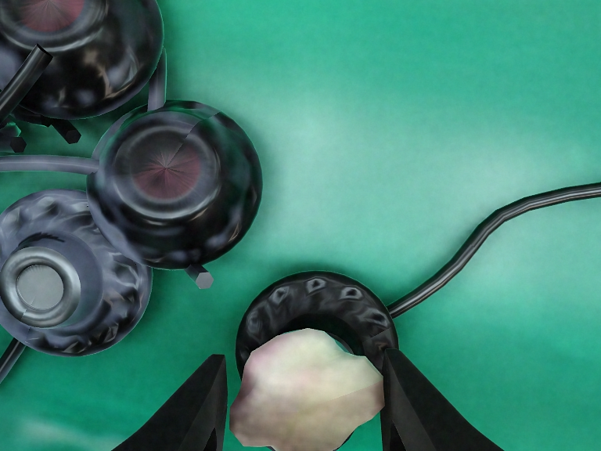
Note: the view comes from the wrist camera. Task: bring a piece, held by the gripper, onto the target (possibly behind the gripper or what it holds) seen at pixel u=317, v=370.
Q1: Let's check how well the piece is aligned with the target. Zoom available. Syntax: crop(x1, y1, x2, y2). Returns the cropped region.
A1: crop(180, 271, 360, 451)
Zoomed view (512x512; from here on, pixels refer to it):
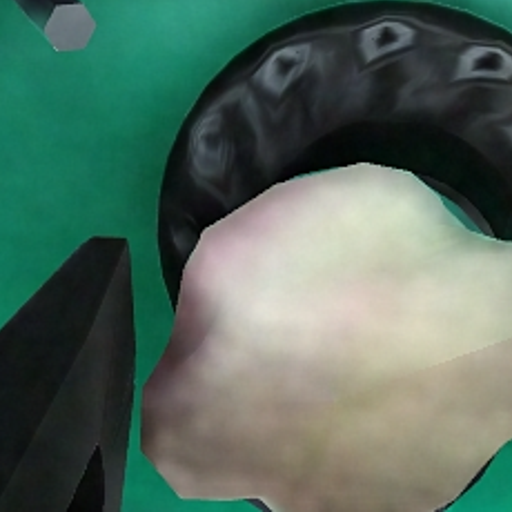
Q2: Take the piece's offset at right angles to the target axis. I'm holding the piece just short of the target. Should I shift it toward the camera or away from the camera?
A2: I should shift it toward the camera.
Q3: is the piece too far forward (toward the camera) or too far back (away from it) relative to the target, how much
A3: too far back, 2 mm
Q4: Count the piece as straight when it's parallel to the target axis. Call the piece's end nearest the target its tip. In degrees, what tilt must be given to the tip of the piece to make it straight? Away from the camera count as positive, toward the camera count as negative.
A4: -6°
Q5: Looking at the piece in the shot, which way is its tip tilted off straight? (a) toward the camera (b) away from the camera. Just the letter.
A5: b
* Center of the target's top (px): (391, 283)
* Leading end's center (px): (352, 329)
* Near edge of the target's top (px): (391, 168)
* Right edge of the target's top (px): (509, 283)
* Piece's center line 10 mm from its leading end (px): (350, 374)
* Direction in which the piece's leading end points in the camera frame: [0.02, -0.01, 1.00]
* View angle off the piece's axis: 17 degrees
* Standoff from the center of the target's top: 4 mm
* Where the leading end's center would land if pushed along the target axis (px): (353, 306)
